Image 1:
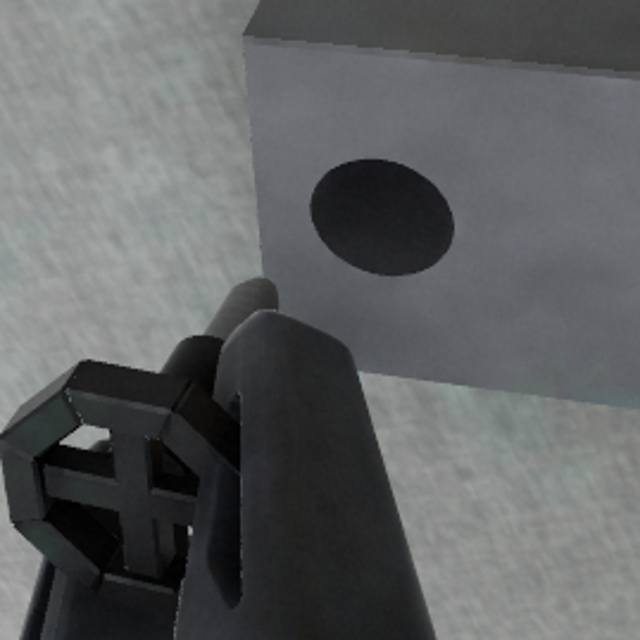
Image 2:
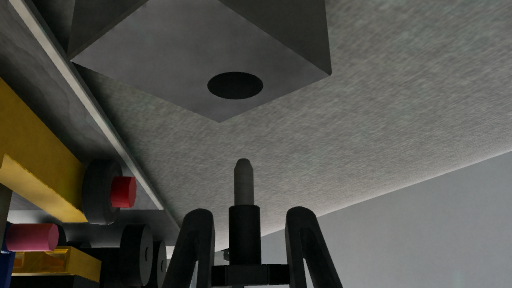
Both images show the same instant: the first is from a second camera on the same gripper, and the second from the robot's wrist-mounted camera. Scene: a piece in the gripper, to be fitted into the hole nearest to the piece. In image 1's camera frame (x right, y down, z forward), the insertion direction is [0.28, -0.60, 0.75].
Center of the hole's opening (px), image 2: (235, 86)
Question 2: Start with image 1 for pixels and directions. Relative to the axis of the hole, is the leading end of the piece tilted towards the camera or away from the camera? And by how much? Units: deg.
Away, 2 deg
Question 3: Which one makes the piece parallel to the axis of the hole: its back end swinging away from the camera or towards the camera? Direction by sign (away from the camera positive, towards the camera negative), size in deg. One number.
2
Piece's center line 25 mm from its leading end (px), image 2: (245, 271)
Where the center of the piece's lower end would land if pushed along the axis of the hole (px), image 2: (242, 100)
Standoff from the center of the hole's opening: 15 mm
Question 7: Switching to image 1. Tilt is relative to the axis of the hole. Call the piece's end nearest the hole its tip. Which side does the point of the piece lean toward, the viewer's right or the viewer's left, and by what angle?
The viewer's right, 5°
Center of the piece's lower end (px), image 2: (243, 159)
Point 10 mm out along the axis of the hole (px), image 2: (235, 126)
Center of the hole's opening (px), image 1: (381, 218)
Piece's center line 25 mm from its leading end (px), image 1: (144, 486)
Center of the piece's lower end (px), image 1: (263, 288)
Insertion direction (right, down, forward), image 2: [-0.02, -0.93, 0.38]
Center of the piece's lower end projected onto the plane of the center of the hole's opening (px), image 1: (310, 178)
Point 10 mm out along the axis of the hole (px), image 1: (354, 290)
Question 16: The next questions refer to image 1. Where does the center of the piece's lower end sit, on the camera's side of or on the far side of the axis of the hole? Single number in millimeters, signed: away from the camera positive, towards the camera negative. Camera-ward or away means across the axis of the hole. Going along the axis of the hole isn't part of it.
-1
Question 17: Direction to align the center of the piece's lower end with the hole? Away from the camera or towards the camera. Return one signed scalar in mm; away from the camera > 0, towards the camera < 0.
1
